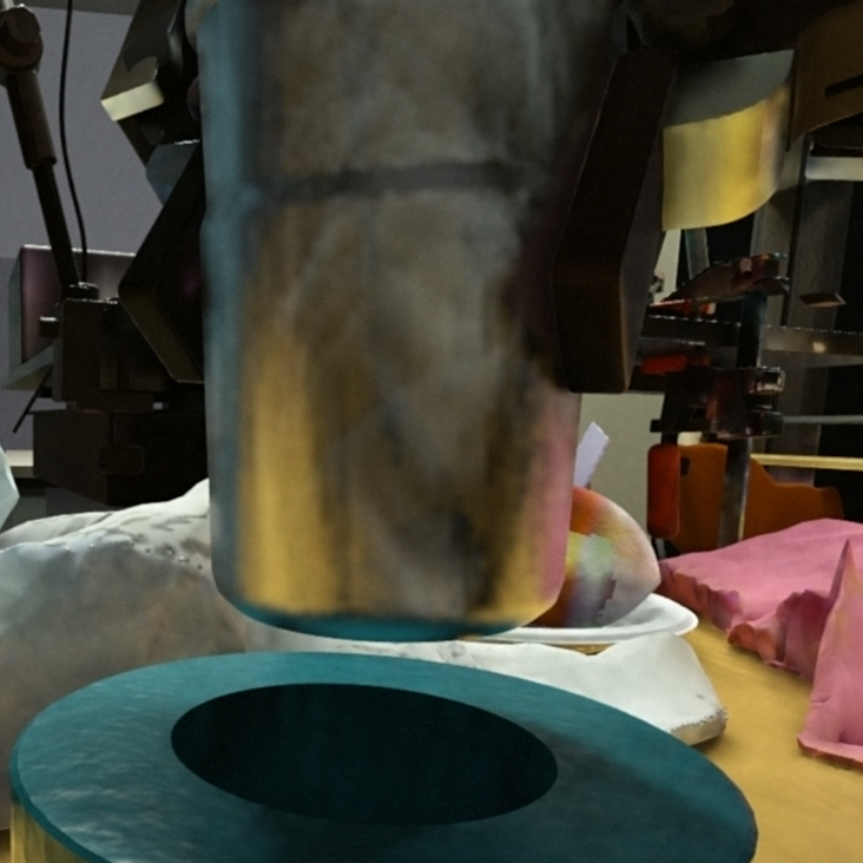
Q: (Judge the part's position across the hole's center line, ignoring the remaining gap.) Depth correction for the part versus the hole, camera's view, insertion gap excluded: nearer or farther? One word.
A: nearer
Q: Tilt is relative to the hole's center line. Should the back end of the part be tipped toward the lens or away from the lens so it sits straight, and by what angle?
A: Away from the lens, 4°
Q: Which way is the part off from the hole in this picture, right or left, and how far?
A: Right, 2.4 mm
